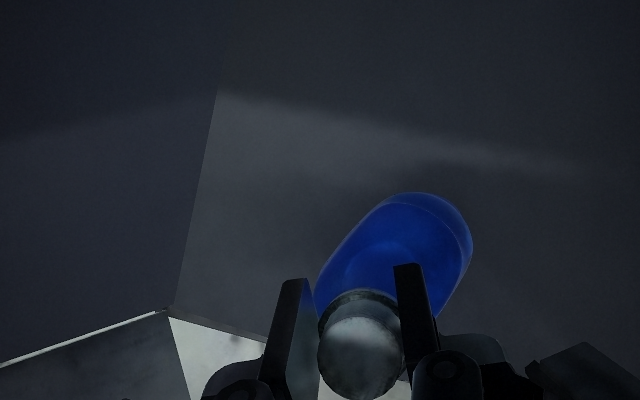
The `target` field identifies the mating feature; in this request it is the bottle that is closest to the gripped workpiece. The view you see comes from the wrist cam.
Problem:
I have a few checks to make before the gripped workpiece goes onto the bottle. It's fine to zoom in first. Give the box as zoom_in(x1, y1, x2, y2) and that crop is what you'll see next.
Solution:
zoom_in(280, 230, 450, 400)
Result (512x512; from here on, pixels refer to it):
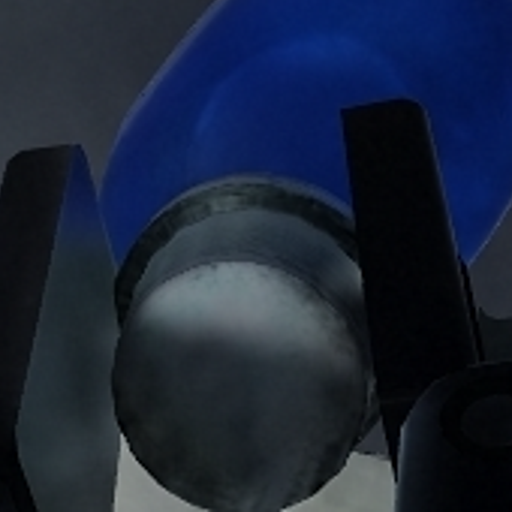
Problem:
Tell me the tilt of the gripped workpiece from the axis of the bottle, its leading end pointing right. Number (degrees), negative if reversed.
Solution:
-3
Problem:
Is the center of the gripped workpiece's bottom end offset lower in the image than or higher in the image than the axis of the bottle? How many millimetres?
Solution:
lower, 7 mm
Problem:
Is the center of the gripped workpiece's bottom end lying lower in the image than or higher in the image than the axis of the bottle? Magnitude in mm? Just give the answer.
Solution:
lower, 7 mm
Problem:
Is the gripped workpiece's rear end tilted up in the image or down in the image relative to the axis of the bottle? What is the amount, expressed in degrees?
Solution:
down, 2°
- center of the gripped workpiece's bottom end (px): (259, 314)
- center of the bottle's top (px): (283, 200)
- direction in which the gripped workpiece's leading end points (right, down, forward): [0.14, 0.00, 0.99]
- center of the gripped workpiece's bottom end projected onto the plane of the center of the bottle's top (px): (286, 270)
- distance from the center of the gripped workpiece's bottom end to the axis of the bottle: 7 mm
